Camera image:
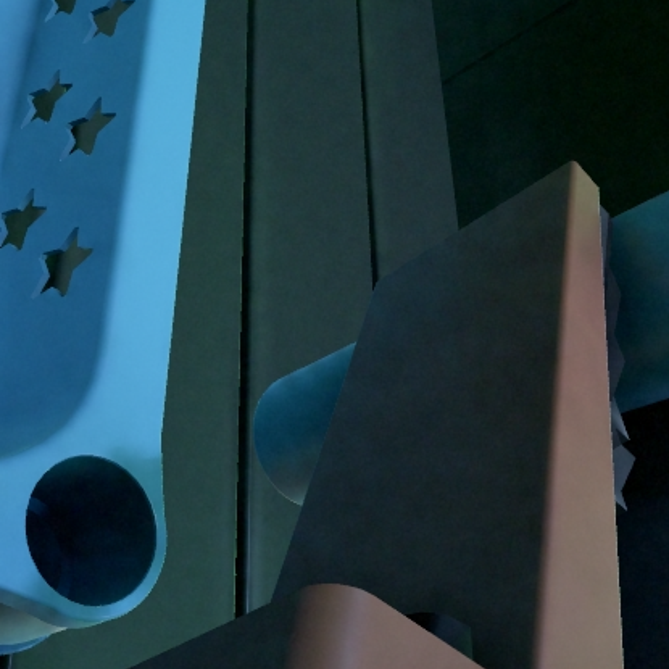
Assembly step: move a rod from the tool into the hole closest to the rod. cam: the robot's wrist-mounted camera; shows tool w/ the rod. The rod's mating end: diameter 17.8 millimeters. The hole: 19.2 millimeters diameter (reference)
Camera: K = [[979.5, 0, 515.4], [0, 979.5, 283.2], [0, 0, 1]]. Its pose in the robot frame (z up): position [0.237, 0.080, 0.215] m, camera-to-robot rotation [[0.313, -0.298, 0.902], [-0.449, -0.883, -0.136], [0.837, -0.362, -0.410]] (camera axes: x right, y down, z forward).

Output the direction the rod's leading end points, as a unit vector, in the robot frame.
[0.12, -0.03, -0.99]

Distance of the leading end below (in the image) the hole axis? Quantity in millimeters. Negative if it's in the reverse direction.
-0.5

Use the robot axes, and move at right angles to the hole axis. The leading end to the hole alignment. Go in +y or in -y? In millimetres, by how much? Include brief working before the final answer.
Move down in the image ≈ 0.5 mm, along [-0.23, -0.97, 0.00]
Move away from the camera ≈ -12.7 mm, along [0.97, -0.23, 0.00]
y: 0.5 × -0.97 + -12.7 × -0.23 = 2.4 mm
=> +y, 2.4 mm

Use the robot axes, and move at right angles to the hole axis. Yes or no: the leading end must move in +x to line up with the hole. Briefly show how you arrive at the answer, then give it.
Move down in the image ≈ 0.5 mm, along [-0.23, -0.97, 0.00]
Move away from the camera ≈ -12.7 mm, along [0.97, -0.23, 0.00]
x: 0.5 × -0.23 + -12.7 × 0.97 = -12.4 mm
=> No

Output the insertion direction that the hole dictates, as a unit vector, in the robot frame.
[0.00, 0.00, -1.00]

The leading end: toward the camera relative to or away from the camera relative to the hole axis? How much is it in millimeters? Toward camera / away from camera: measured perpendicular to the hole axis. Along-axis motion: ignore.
Away, 12.7 mm

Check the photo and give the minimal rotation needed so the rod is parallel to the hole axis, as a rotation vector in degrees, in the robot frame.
[2, 7, 0]

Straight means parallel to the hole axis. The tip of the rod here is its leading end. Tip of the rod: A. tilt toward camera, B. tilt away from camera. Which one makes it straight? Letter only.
A
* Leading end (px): x=302, y=442
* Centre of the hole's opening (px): x=96, y=528
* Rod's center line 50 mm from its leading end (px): x=623, y=314
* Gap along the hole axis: 25.7 mm
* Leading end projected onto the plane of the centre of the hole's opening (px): x=166, y=496
